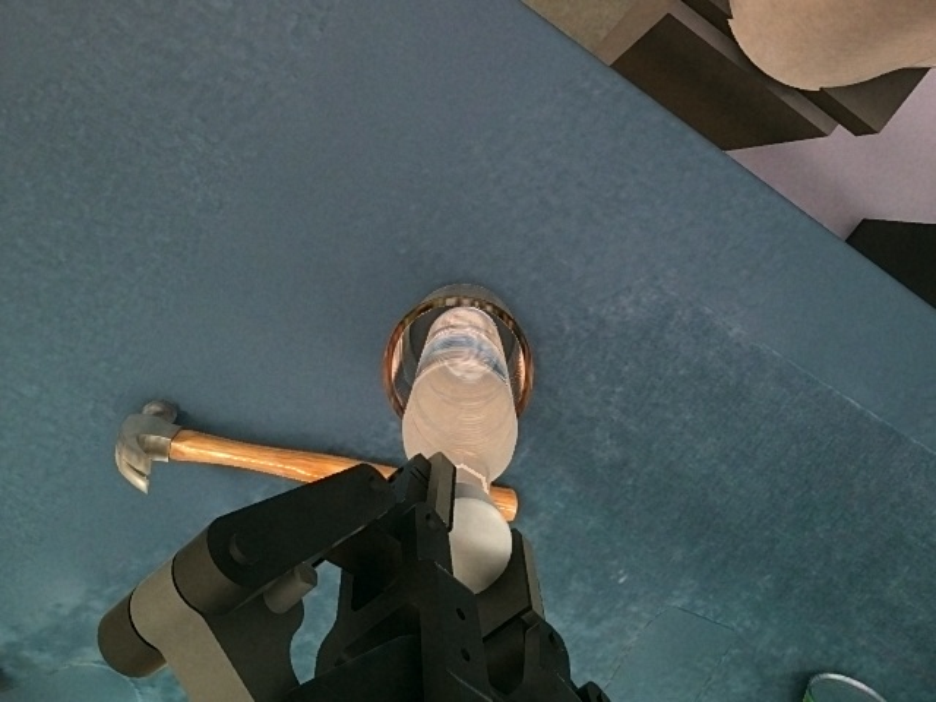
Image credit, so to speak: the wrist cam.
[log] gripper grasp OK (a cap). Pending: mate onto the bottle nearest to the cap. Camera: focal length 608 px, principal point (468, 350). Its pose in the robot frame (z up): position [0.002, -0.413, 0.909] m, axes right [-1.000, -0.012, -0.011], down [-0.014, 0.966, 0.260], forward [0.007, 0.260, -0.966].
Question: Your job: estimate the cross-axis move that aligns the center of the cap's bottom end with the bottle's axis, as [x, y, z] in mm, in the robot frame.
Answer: [0.1, 6.6, 0.0]
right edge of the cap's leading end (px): (501, 528)
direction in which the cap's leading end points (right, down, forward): [-0.19, -0.13, 0.97]
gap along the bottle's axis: 34.5 mm
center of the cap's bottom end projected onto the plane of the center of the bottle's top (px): (456, 478)
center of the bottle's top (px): (456, 494)
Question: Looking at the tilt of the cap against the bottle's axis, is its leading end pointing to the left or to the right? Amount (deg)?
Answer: 11° left
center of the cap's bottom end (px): (453, 529)
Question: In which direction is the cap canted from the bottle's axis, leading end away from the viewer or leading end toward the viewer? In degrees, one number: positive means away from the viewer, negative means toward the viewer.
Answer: 8
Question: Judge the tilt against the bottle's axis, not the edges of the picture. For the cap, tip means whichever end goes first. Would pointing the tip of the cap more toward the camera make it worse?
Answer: No
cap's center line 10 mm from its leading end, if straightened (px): (452, 548)
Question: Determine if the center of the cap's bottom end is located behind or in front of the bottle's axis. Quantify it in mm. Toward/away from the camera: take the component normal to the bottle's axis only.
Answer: 6.6 mm in front
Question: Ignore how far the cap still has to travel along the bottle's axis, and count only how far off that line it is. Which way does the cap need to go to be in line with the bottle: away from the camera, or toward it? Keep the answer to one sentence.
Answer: It needs to go away from the camera.
